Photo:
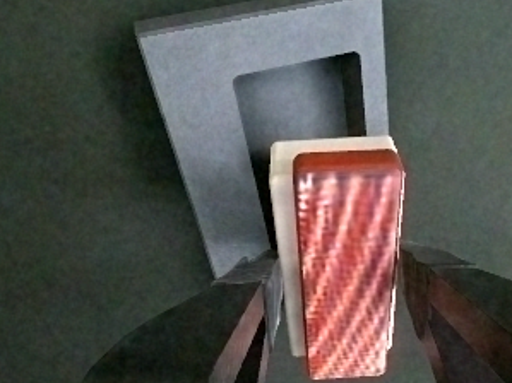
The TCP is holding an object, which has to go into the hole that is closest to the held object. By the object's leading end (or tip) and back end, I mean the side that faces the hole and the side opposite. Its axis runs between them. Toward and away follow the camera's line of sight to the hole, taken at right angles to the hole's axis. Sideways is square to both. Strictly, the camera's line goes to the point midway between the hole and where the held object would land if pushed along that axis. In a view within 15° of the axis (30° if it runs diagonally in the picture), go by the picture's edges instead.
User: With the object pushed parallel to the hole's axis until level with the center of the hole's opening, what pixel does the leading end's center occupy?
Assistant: (326, 223)

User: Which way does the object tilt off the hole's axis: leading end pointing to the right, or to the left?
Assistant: right

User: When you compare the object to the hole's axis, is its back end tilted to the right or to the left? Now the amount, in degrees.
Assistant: left, 16°

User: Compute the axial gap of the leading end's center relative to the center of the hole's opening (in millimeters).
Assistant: 8 mm

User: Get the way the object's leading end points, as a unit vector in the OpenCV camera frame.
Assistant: [-0.07, -0.63, 0.77]

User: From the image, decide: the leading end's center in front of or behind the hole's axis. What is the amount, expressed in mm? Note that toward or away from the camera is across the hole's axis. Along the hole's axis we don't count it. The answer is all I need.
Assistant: behind, 16 mm

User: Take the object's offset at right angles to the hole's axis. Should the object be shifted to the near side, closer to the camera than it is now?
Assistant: Yes

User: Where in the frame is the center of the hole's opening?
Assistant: (315, 181)

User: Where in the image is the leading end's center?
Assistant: (334, 235)

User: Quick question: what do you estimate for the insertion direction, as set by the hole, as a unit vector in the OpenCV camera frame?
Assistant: [-0.33, -0.52, 0.79]

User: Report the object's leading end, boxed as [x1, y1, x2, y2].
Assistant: [270, 132, 392, 313]

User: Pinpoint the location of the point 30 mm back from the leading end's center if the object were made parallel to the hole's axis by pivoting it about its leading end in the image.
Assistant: (370, 288)

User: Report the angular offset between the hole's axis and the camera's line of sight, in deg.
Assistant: 30°

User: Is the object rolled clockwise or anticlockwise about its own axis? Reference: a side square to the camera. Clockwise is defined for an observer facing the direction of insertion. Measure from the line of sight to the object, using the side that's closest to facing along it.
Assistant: clockwise
